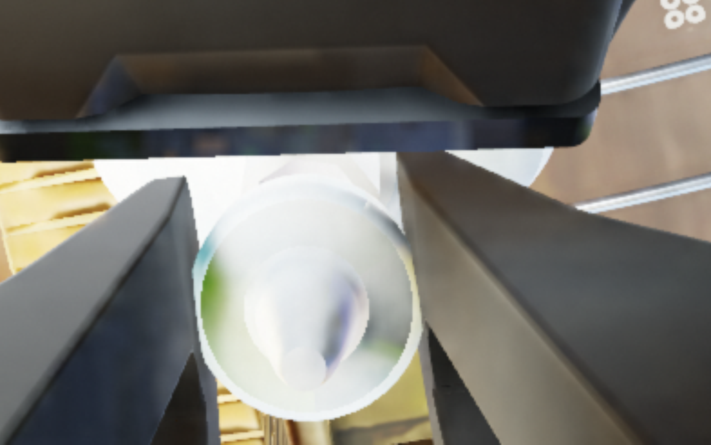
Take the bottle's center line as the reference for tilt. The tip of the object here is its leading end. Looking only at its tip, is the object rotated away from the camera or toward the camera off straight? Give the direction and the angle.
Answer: Away from the camera, 23°
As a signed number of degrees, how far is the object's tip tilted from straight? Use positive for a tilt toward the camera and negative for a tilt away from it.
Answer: -23°
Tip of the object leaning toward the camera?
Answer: No
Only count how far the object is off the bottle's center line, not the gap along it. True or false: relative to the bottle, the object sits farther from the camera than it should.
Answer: False
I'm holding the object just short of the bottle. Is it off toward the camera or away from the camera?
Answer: It's off toward the camera.
